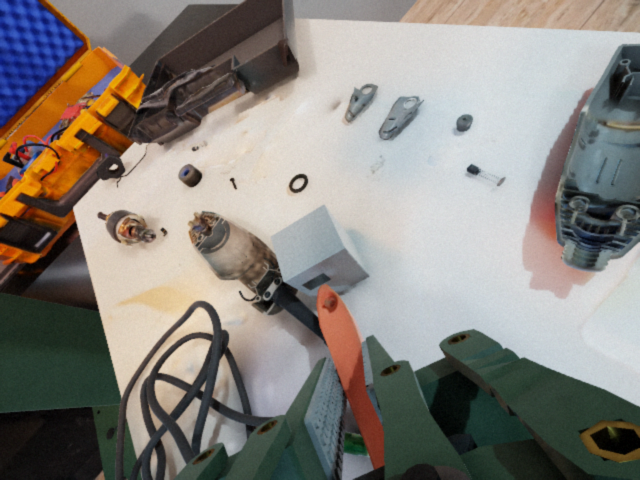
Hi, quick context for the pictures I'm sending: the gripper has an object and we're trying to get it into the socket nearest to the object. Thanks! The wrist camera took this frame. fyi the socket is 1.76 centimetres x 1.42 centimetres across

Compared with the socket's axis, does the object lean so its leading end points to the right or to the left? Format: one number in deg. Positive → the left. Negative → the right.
-2
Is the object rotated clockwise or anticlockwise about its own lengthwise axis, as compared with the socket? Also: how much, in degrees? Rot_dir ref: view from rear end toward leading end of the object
clockwise, 8°
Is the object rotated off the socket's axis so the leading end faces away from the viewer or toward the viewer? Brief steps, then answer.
If it were straight, the object would be seen about 66° from end-on
It's seen about 53° from end-on
Its rear end leans 66 - 53 = 13° toward the viewer, so its leading end points away from the viewer
Answer: away
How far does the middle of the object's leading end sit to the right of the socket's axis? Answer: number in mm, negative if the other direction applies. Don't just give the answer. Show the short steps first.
Leading end at (325, 289), socket at (316, 282)
Gap along the axis ≈ 7.6 mm
Pushed straight in, it lands at (322, 279)
Its miss has a component of 5.9 px to the right
Scale that way ≈ 1.44 px/mm
Offset = 5.9 / 1.44 = 4.1 mm
Answer: 4.1
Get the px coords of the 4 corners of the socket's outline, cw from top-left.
(301, 284), (323, 272), (331, 279), (310, 290)
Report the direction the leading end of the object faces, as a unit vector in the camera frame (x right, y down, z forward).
[-0.23, -0.64, 0.73]
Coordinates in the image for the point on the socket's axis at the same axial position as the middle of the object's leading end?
(320, 291)
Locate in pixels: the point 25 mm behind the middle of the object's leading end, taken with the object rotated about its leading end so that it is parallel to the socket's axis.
(338, 323)
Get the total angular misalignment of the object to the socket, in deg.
13°
